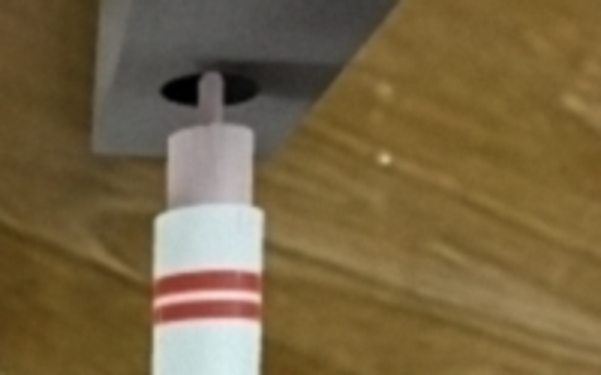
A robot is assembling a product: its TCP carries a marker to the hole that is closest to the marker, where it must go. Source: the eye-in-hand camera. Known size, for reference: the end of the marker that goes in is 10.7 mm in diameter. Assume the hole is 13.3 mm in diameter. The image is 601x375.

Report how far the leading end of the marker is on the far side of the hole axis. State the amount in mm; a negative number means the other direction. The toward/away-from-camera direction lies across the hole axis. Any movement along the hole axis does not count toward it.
-7

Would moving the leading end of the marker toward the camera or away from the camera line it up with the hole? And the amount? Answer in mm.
Away, 7 mm

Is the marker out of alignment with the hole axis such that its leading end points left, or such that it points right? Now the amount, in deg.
Left, 4°

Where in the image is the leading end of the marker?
x=211, y=71

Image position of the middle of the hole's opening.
x=210, y=90

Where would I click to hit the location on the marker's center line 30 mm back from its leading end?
x=206, y=316

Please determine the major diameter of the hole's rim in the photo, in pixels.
102 px

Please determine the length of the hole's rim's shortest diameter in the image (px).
34 px

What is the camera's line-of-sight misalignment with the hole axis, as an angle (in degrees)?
73°

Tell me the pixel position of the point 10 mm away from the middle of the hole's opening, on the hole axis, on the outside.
x=203, y=170

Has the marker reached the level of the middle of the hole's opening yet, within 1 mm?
Yes

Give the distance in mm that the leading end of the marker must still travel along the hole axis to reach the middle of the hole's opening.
0 mm

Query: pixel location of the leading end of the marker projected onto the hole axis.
x=210, y=91

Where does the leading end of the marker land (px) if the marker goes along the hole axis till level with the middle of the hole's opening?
x=211, y=71

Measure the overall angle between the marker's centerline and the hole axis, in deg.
4°
